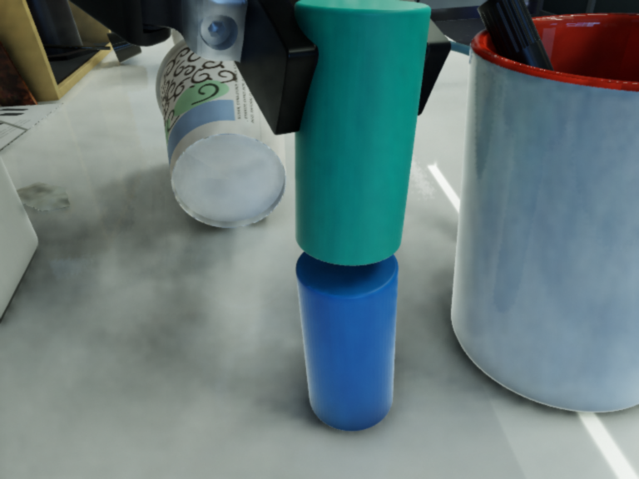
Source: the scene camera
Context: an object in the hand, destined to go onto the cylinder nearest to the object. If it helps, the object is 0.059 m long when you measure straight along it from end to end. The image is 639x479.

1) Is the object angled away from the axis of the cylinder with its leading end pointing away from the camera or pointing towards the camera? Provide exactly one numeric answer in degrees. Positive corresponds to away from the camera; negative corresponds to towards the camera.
-3.3
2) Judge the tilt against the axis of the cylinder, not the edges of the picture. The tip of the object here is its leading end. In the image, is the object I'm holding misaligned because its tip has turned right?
No
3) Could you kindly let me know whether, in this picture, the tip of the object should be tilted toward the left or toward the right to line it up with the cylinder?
The tip should be tilted toward the right.
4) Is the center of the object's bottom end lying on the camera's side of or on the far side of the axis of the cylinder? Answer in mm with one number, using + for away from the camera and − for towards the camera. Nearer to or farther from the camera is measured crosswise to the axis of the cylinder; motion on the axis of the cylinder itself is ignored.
0.7
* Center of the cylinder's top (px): (346, 263)
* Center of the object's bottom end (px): (347, 237)
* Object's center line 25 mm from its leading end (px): (353, 152)
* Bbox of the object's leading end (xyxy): [295, 213, 400, 267]
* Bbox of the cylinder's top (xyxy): [295, 235, 398, 296]
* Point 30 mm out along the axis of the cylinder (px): (343, 167)
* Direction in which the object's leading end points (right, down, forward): [-0.02, 0.86, 0.51]
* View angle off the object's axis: 59.7 deg
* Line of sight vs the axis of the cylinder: 53.3 deg
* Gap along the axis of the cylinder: 8.3 mm
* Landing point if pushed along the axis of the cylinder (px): (348, 261)
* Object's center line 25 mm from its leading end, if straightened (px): (345, 154)
